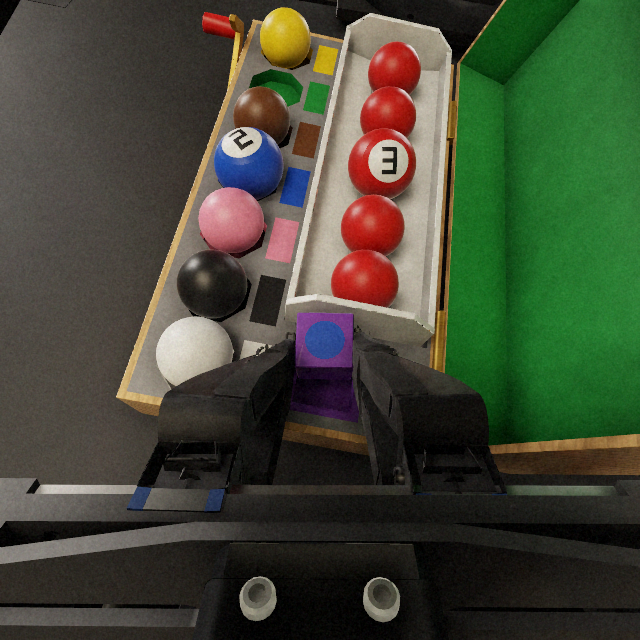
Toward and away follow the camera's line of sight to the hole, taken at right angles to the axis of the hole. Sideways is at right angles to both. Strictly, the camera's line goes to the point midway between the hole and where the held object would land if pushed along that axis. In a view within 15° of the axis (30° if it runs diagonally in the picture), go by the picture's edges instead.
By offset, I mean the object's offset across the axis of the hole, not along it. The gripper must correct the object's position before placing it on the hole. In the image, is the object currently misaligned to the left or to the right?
To the left
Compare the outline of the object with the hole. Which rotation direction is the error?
Counterclockwise
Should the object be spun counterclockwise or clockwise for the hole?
Clockwise
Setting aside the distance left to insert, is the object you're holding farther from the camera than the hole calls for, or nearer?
Farther
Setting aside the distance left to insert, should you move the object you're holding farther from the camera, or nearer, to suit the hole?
Nearer
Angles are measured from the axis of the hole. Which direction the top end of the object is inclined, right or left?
It is inclined to the left.
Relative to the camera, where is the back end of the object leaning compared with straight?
Toward the camera
